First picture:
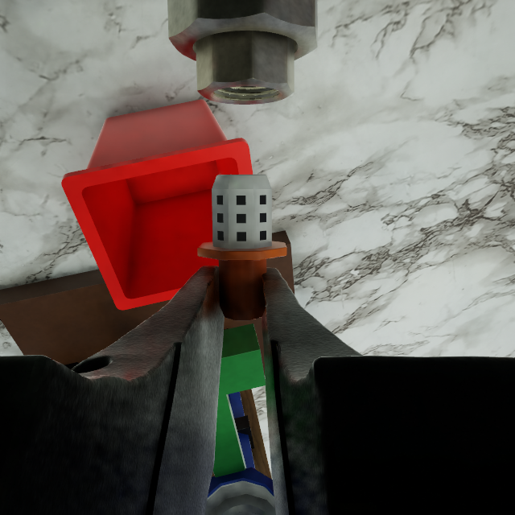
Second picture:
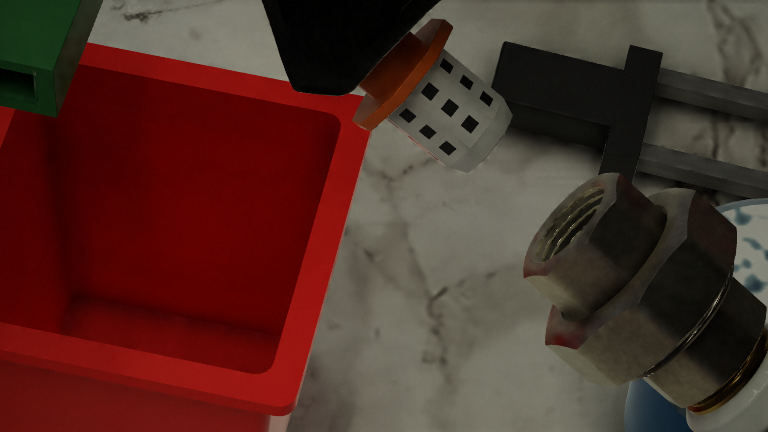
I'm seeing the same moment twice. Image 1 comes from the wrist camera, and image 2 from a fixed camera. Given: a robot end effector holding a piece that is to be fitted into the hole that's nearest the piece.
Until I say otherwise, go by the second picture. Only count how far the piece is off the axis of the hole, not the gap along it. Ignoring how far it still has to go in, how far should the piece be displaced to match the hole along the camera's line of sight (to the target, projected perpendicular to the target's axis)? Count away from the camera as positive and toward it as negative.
-1.2 mm

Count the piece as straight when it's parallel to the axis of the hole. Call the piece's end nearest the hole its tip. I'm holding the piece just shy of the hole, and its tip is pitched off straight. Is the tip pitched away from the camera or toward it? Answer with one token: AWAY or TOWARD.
TOWARD

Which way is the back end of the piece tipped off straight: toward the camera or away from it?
The back end is tipped away from the camera.

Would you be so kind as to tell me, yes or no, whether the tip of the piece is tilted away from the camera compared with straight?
No

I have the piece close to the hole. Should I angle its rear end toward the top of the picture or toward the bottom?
Top

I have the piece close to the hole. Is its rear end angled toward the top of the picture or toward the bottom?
Bottom

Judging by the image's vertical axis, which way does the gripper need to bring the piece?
Down
